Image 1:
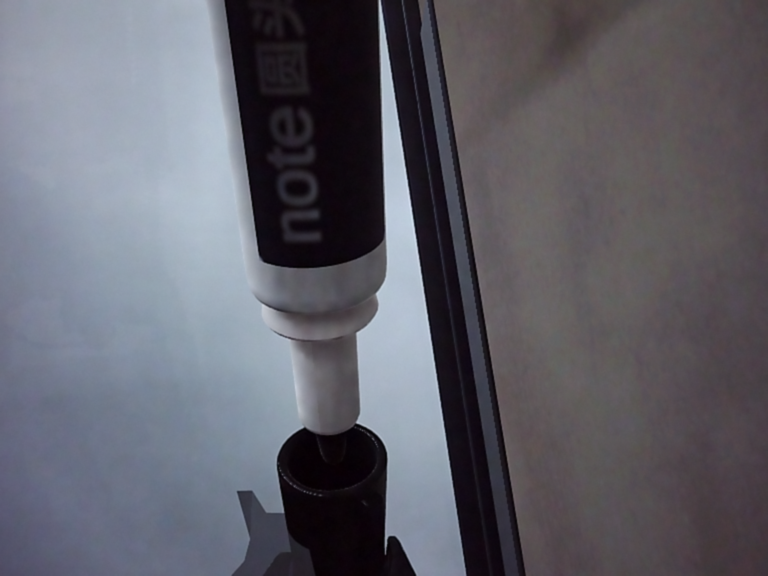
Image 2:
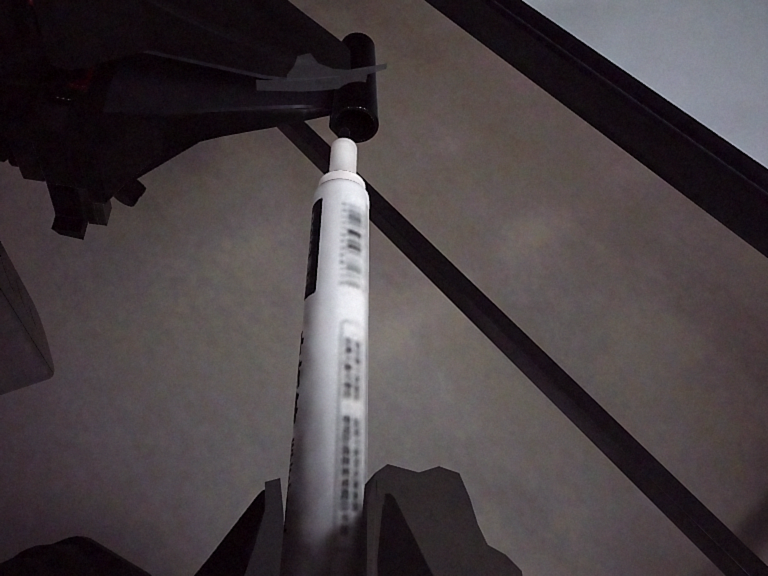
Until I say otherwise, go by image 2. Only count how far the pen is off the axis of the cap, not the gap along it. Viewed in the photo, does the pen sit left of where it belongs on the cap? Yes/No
Yes
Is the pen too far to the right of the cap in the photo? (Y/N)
N
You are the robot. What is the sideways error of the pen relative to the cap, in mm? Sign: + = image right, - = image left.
-2.9 mm
